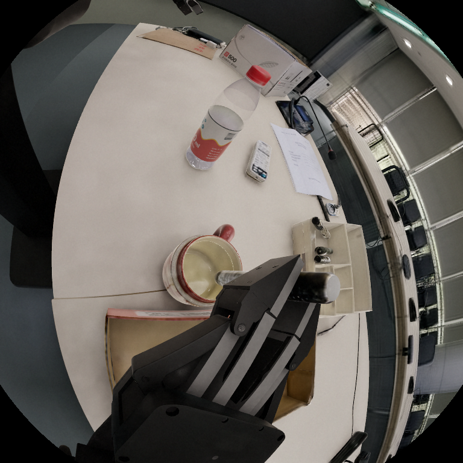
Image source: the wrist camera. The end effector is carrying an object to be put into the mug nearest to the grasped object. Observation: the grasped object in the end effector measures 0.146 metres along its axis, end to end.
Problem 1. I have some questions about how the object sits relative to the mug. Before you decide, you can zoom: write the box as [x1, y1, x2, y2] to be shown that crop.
[120, 180, 280, 340]
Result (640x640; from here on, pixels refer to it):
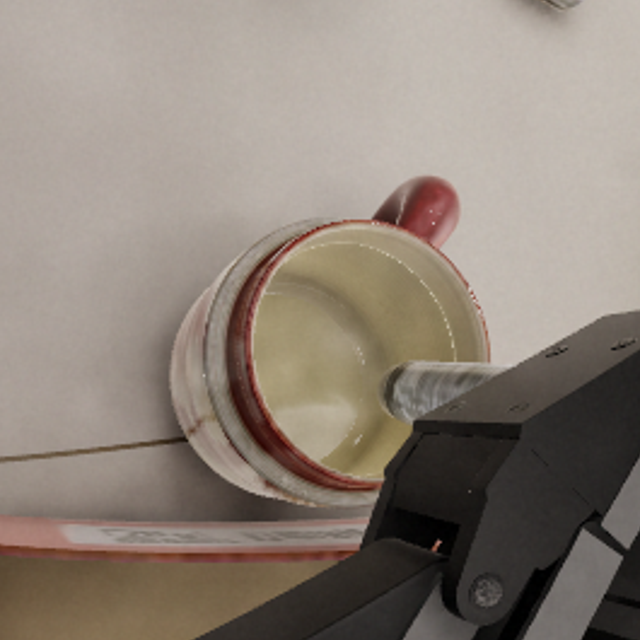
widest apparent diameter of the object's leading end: 54 px
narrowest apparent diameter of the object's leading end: 49 px

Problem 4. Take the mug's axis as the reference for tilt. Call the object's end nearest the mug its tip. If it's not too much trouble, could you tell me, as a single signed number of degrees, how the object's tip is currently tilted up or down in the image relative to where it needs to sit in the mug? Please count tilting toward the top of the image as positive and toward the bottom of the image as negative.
+8°

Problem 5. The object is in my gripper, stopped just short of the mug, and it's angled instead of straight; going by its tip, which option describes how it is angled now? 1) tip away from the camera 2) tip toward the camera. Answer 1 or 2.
1

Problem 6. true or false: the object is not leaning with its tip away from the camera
false
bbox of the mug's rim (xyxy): [254, 227, 485, 477]
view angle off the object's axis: 23°
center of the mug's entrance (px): (377, 350)
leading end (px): (401, 391)
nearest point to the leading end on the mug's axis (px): (381, 348)
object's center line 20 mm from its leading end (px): (430, 395)
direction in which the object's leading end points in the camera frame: [-0.44, 0.17, 0.88]
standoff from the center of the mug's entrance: 2.5 mm

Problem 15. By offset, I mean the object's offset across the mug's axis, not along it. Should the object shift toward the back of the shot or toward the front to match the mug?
Toward the front

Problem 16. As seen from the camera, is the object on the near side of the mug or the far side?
far
